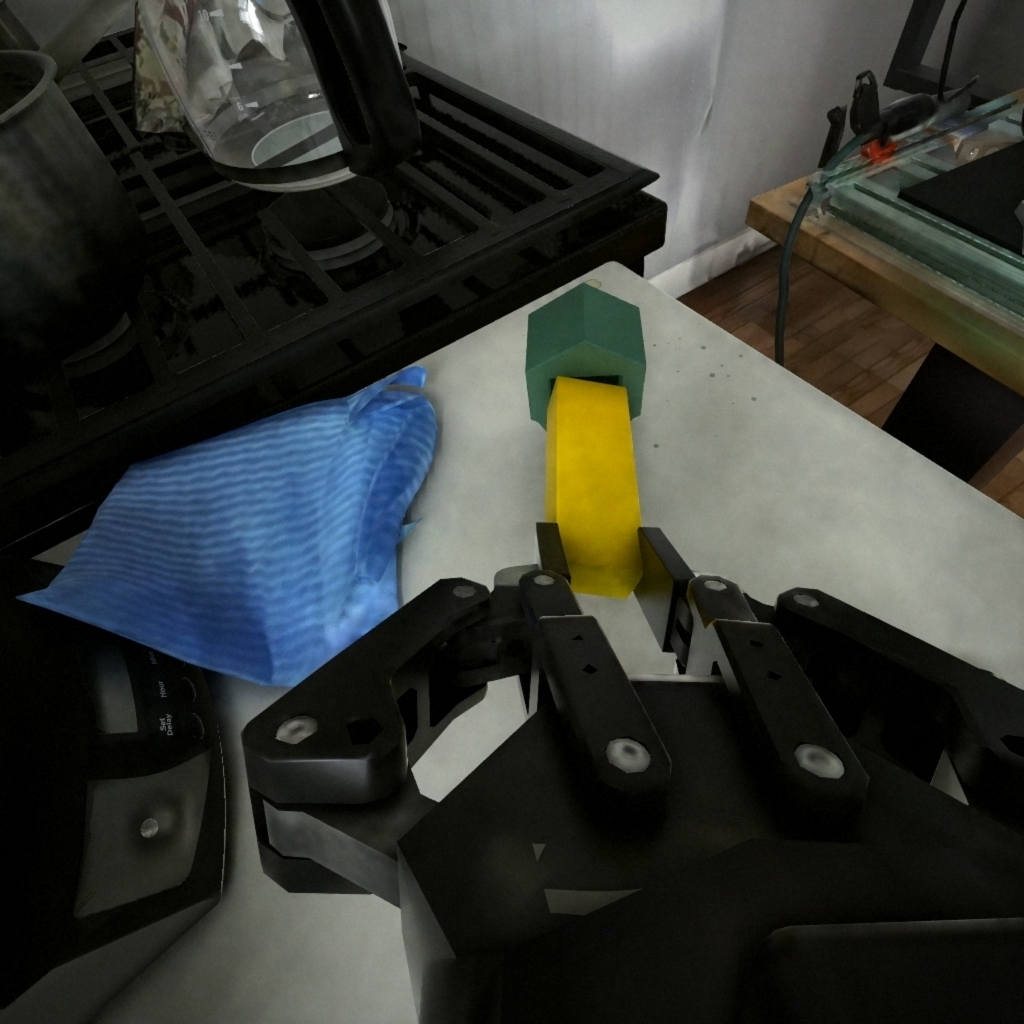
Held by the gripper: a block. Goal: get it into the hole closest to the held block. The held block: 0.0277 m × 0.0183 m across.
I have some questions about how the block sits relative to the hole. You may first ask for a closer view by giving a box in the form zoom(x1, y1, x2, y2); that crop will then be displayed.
zoom(450, 310, 830, 690)
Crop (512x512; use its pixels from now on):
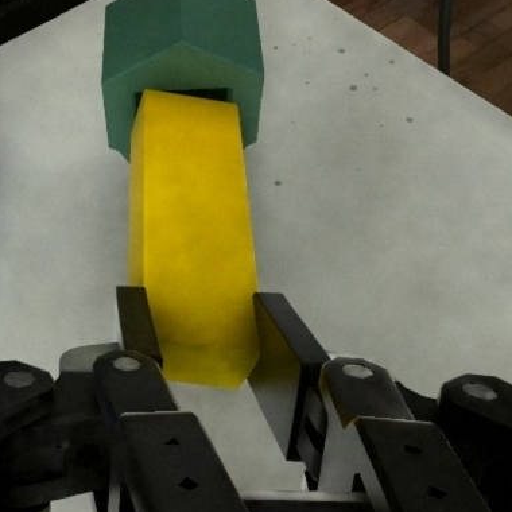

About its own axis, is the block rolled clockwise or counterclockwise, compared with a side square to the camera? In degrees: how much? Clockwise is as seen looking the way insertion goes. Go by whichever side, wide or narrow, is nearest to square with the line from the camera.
clockwise, 17 degrees

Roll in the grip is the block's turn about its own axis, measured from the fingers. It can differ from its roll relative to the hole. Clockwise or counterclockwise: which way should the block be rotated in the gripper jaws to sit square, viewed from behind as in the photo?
Counterclockwise

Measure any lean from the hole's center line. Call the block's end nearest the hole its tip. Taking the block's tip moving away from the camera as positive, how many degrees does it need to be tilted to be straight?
-3°

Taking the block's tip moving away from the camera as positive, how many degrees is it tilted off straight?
3°

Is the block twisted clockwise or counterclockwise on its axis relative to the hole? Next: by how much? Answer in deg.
clockwise, 16 degrees

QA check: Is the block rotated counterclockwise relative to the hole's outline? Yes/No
No

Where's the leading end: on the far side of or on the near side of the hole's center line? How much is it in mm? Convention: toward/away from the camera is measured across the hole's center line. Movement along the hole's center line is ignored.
near side, 0.3 mm

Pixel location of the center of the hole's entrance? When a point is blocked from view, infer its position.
[182, 114]

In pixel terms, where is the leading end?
[182, 118]

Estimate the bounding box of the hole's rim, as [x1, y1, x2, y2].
[131, 87, 233, 139]

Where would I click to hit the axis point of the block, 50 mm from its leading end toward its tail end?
[188, 251]

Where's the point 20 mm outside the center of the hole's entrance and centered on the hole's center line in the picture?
[183, 165]

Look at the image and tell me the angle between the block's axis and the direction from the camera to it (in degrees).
42 degrees

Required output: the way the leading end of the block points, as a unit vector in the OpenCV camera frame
[0.05, -0.80, 0.60]

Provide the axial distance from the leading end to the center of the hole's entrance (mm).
2.0 mm

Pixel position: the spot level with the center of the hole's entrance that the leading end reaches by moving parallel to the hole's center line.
[182, 113]
